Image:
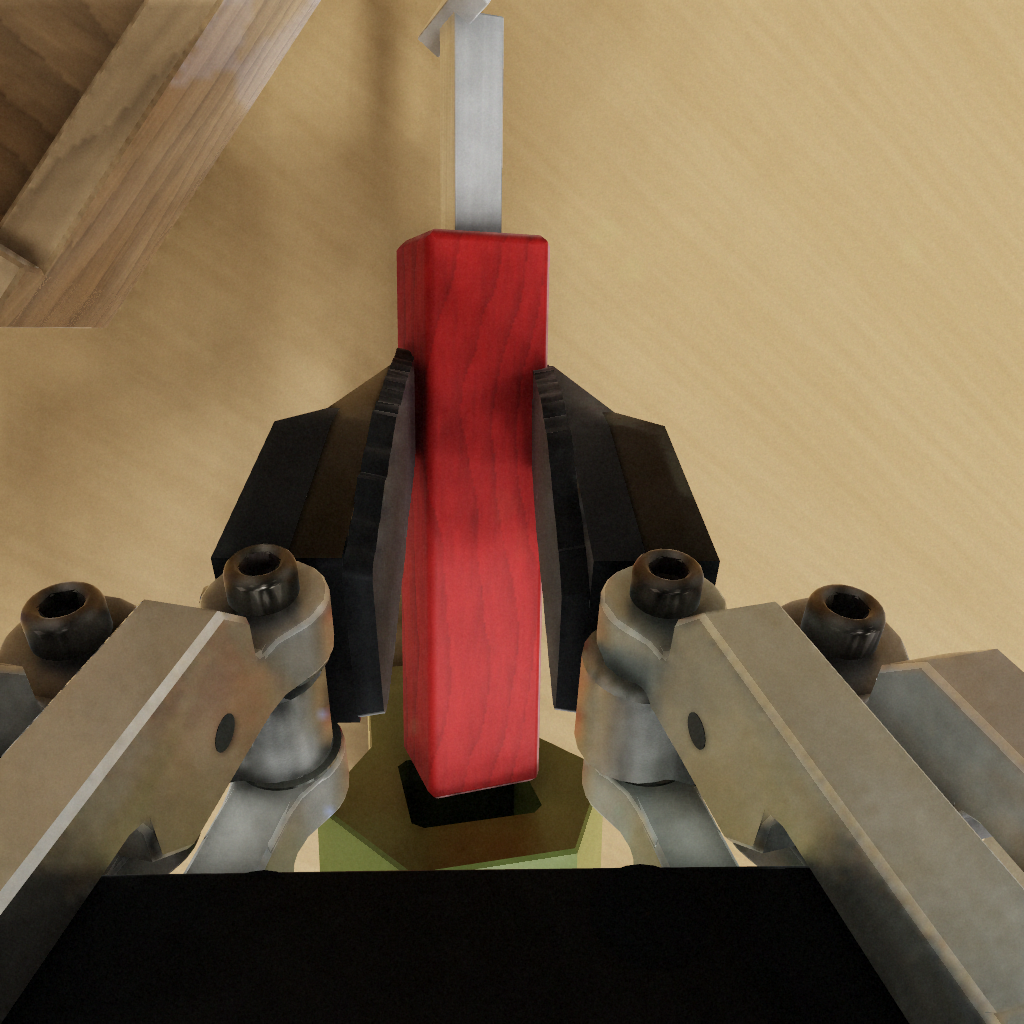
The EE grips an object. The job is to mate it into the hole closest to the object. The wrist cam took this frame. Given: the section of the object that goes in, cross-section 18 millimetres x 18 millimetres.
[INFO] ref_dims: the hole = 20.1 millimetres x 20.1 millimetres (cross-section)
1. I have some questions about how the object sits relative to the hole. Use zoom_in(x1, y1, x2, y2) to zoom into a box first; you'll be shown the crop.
zoom_in(190, 390, 750, 950)
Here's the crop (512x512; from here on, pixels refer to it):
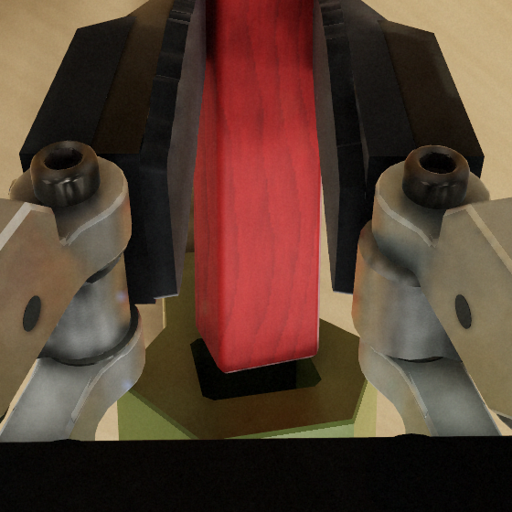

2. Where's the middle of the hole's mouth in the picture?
[253, 361]

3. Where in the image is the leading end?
[255, 344]

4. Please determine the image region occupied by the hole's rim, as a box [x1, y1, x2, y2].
[188, 327, 324, 401]

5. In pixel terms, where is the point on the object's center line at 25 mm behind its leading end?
[255, 210]

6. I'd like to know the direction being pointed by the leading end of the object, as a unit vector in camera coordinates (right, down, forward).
[-0.01, 0.98, 0.21]

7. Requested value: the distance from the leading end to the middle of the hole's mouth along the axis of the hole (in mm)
2.2 mm

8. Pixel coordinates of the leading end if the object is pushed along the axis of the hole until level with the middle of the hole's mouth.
[255, 355]

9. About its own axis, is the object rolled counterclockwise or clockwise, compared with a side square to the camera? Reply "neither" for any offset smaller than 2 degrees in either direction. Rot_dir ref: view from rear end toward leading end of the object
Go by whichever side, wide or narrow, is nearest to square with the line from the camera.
Counterclockwise

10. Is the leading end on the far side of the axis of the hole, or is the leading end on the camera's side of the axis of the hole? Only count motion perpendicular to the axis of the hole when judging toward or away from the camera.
Far side

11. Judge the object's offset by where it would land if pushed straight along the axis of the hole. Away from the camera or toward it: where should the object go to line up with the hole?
Toward it

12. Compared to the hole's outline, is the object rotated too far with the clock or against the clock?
against

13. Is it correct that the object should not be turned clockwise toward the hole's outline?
No

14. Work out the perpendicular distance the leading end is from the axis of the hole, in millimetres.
2.0 mm
